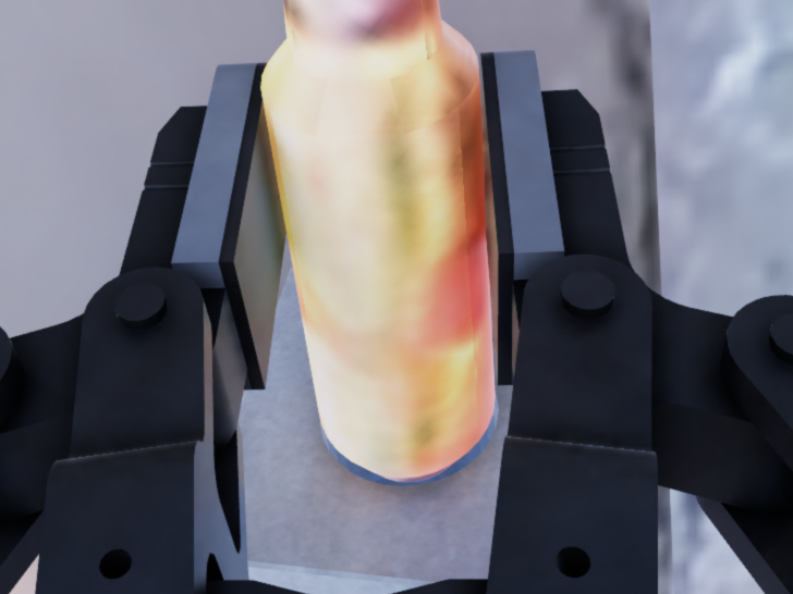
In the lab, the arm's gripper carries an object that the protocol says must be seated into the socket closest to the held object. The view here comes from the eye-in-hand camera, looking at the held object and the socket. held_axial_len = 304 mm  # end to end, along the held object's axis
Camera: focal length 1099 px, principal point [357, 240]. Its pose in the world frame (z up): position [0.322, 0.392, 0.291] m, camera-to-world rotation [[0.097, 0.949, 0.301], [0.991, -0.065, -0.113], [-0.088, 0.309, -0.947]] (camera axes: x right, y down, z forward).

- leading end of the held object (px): [410, 434]
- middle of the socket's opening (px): [408, 410]
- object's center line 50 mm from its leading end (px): [386, 207]
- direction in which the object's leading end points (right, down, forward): [0.10, 0.73, 0.68]
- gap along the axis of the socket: 2.2 mm
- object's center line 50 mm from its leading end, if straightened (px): [375, 196]
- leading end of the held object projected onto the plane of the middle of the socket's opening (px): [411, 443]
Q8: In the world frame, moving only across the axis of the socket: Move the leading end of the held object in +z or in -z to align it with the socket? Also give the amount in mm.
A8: -z, 6.5 mm
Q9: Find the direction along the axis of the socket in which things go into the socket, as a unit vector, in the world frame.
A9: [0.92, 0.00, -0.38]
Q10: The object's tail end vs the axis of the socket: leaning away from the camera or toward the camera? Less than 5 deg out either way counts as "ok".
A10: ok
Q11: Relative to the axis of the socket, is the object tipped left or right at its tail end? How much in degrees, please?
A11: right, 1.3 deg
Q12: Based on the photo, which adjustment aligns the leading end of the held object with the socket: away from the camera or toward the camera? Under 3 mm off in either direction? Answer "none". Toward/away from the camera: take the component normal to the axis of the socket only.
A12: away
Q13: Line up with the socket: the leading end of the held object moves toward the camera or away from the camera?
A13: away
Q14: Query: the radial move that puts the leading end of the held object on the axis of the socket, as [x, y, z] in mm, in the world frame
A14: [-2.7, -0.6, -6.5]
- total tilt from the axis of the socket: 3.2 deg
